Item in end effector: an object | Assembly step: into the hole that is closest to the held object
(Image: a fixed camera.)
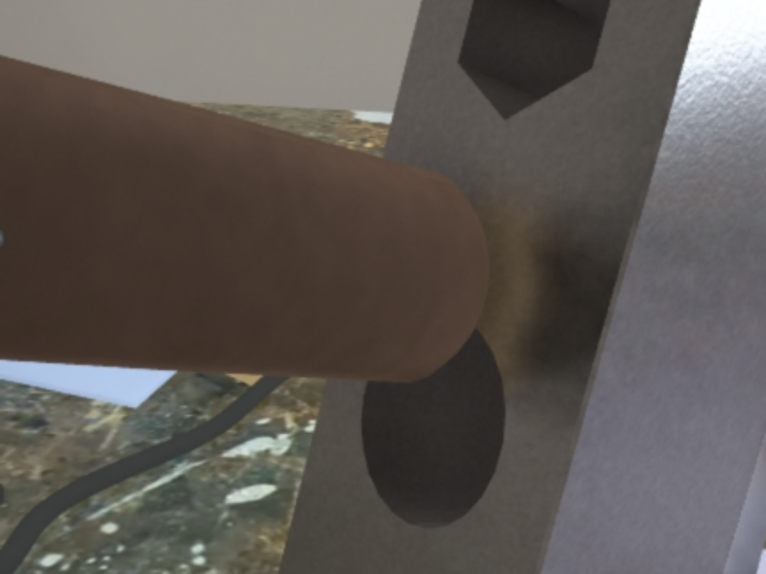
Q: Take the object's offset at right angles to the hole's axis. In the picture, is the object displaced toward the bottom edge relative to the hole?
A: No
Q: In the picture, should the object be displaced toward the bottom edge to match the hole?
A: Yes
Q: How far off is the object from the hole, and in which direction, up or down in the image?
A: 23 mm up
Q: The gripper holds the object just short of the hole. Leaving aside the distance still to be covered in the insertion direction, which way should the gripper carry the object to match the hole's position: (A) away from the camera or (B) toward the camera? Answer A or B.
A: A
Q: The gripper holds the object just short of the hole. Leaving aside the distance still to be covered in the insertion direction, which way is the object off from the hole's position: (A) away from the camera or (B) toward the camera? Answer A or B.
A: B
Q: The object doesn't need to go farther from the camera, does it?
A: Yes, it does.
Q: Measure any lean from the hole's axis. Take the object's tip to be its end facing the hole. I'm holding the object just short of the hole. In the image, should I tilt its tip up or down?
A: Down
